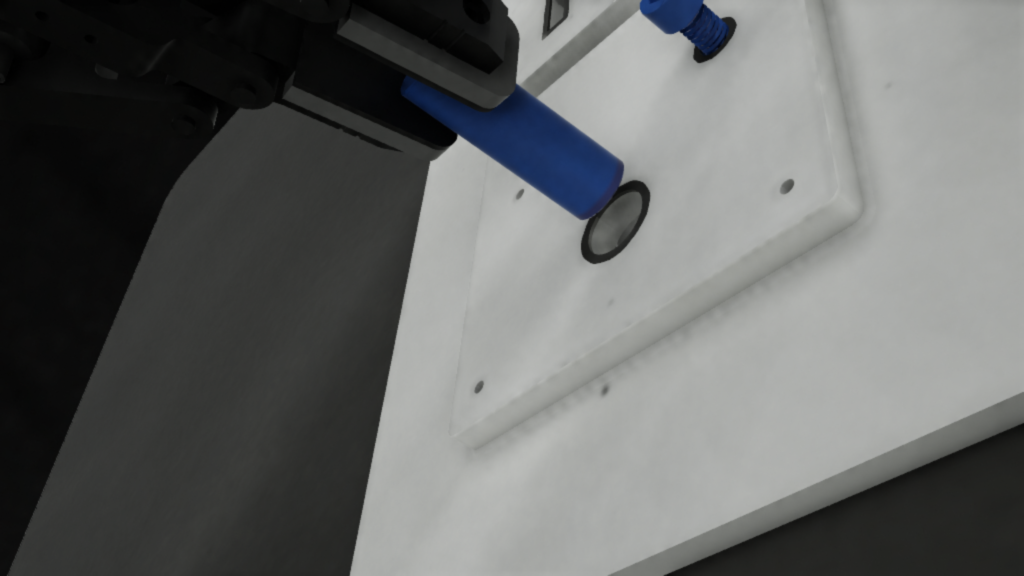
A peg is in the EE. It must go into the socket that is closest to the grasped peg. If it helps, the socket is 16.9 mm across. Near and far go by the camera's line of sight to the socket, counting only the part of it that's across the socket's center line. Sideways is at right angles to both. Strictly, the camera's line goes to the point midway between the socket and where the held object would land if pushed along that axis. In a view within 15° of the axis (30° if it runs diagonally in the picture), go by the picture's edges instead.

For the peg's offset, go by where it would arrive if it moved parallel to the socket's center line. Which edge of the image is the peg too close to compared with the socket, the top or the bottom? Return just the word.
top

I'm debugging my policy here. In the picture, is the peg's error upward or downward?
Upward

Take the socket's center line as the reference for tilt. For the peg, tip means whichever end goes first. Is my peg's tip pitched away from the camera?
No.

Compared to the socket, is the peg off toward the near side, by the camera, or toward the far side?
Toward the far side, 2 mm.

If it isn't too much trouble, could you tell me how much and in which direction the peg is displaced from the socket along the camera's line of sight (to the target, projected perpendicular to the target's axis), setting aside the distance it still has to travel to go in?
2 mm away from the camera

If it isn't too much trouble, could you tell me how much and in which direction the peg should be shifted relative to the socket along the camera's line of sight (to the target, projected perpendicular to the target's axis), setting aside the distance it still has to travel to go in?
2 mm toward the camera
